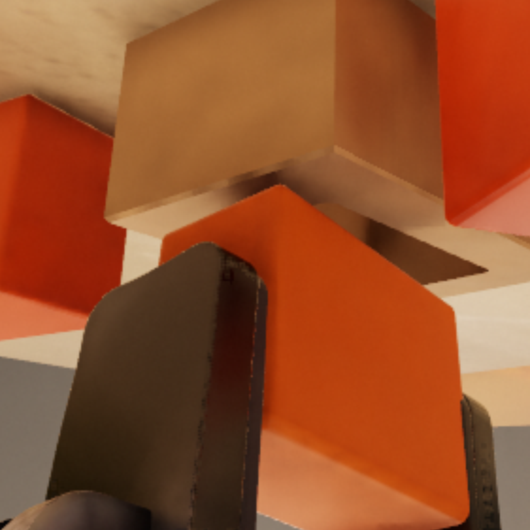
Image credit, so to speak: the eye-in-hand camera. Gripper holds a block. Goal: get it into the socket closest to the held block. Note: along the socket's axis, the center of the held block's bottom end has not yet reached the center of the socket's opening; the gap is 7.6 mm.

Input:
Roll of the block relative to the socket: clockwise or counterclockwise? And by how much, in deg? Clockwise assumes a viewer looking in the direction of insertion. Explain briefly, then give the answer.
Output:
Across its leading end, its midline runs from (261, 294) to (378, 247)
Matched to the socket, that would run from (261, 294) to (378, 247)
So it's rolled about 0°
Answer: 0 degrees

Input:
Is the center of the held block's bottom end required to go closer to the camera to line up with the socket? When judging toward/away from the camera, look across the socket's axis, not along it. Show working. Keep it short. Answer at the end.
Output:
Leading end at (317, 271), socket at (354, 254)
Gap along the axis ≈ 7.6 mm
Pushed straight in, it lands at (318, 215)
Its miss has a component of 39.5 px closer to the camera
Scale that way ≈ 2.22 px/mm
Offset = 39.5 / 2.22 = 17.8 mm
Answer: No

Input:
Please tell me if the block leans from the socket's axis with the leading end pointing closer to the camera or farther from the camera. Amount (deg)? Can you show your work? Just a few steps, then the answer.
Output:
If it were straight, the block would be seen about 74° from end-on
It's seen about 59° from end-on
Its back end leans 74 - 59 = 15° closer to the camera, so its leading end points farther from the camera
Answer: Farther, 15 degrees

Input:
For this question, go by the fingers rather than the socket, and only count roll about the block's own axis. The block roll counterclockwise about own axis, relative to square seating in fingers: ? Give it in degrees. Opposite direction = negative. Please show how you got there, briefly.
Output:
Across its leading end, its midline runs from (261, 294) to (378, 247)
Square in the fingers, that would run from (262, 294) to (378, 247)
So it's rolled about 1° clockwise
Answer: -1

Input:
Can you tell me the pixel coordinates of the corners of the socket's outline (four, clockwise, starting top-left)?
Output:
(198, 235), (328, 200), (493, 272), (374, 295)

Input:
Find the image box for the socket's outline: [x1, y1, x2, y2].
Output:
[198, 200, 493, 295]

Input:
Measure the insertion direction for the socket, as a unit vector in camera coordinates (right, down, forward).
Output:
[0.00, -0.89, 0.46]

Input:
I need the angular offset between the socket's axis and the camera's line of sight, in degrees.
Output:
73 degrees
